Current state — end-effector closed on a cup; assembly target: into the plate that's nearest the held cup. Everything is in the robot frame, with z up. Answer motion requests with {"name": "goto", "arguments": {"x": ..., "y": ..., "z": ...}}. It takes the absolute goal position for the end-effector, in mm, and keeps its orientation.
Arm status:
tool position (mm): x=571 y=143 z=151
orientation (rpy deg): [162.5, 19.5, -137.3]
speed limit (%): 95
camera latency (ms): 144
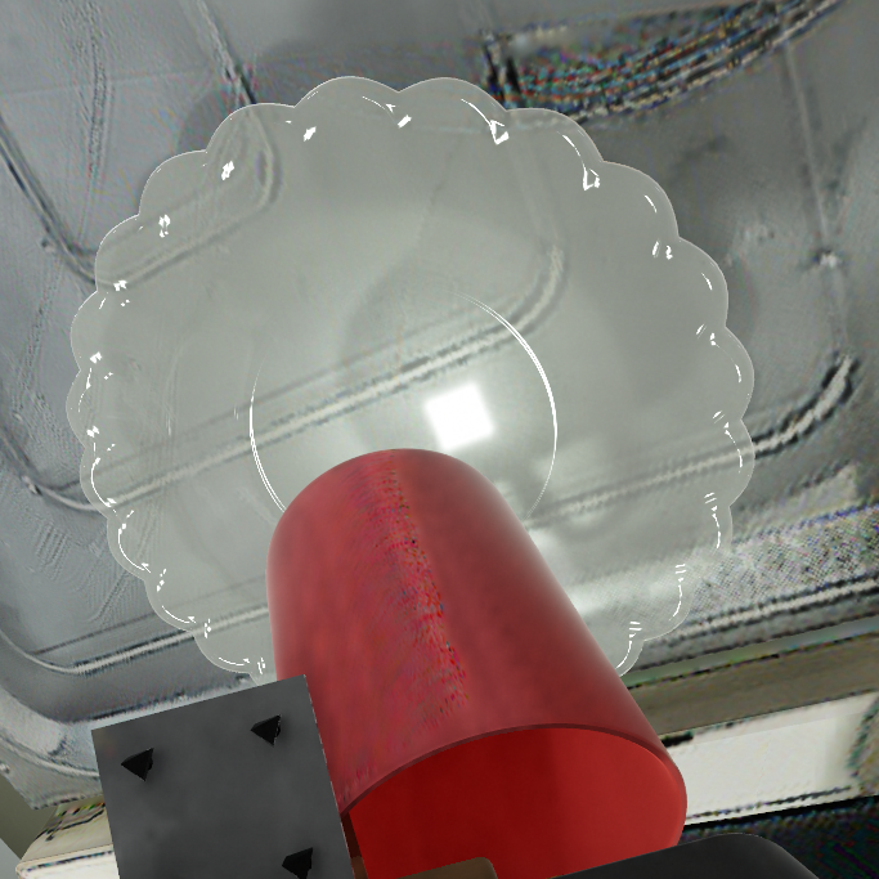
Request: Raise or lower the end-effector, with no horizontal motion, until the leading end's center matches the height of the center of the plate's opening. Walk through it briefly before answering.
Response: Now at x=571 y=143 z=151
Move by x=0 y=0 z=-34
x: 571 + 0 = 571
y: 143 + 0 = 143
z: 151 - 34 = 117
=> {"name": "goto", "arguments": {"x": 571, "y": 143, "z": 117}}
